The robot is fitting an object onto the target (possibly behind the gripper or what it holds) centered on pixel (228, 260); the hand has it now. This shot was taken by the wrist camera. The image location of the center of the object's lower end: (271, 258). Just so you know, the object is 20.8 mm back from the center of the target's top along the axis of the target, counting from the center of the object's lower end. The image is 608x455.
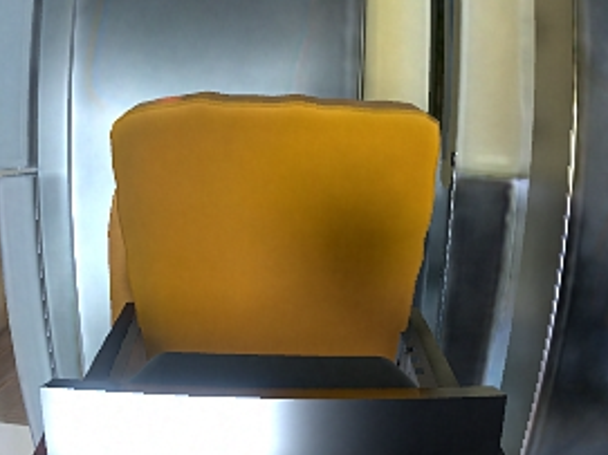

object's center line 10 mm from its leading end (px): (271, 278)
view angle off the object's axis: 27 degrees
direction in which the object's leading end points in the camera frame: [-0.04, -0.51, 0.86]
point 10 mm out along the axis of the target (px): (225, 268)
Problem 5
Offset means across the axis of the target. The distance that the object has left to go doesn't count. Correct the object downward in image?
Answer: Yes
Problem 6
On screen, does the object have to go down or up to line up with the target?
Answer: Down
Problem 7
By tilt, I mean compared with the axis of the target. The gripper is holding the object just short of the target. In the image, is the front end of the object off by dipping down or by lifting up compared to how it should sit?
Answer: up
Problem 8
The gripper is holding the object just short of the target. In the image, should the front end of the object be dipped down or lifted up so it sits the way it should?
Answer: down
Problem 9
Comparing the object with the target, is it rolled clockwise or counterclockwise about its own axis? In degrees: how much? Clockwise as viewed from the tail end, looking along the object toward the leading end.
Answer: counterclockwise, 1 degree
